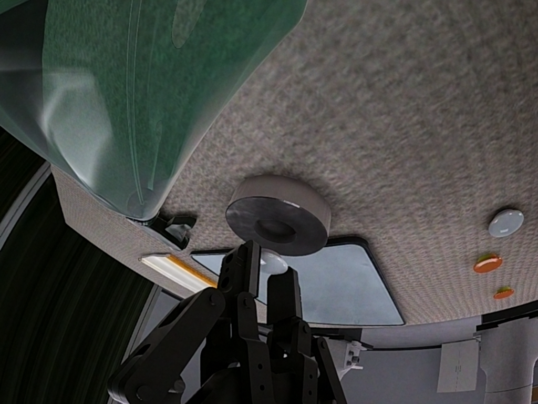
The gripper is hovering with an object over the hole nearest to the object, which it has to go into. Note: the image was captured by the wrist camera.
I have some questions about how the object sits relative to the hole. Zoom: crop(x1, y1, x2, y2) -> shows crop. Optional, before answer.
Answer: crop(230, 200, 330, 300)
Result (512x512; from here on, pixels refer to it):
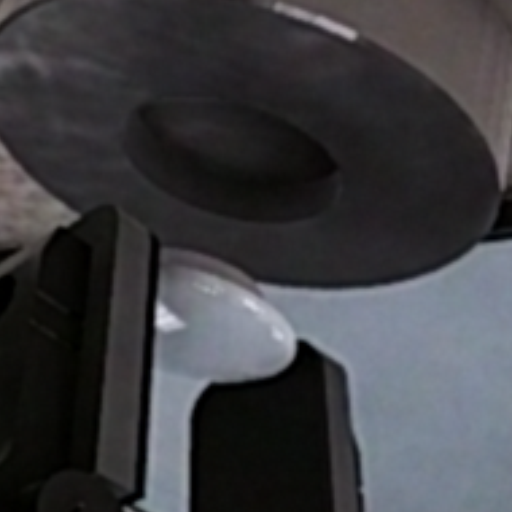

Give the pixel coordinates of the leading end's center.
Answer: (191, 286)

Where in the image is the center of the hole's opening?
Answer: (229, 163)

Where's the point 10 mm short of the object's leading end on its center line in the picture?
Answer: (170, 355)

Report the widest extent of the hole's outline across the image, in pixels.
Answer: 229

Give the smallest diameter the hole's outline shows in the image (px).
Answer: 114

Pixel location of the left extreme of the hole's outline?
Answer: (119, 130)

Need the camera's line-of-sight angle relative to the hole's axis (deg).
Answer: 60

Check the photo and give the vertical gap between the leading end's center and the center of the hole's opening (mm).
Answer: 17

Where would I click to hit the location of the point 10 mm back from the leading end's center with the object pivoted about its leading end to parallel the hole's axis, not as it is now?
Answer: (169, 356)

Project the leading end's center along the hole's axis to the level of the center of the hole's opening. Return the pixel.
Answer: (225, 175)

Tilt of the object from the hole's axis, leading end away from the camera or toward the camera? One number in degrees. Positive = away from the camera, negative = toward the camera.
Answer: 2

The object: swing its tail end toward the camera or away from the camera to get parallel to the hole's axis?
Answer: Away

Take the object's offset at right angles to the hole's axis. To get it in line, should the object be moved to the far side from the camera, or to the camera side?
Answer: To the camera side, 3 mm.

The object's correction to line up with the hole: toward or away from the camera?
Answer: Toward

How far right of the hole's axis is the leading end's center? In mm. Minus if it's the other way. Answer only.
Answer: 0
